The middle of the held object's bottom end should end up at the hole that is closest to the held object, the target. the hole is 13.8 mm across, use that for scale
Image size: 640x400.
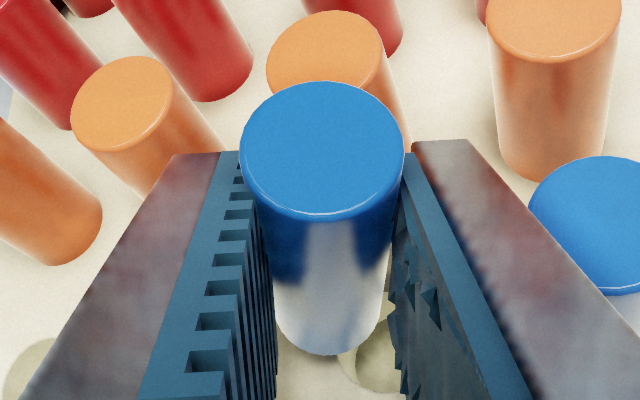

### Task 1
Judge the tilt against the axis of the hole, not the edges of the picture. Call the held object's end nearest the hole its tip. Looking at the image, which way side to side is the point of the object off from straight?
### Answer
Left

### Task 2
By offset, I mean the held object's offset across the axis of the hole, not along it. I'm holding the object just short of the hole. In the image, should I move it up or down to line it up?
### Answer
down

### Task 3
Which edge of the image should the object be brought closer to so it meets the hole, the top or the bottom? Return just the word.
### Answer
bottom

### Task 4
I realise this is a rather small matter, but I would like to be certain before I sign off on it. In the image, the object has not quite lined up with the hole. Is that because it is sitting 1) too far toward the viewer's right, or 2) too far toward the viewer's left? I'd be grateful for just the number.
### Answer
2

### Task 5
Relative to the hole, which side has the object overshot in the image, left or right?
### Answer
Left

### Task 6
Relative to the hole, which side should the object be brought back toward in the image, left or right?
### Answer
Right
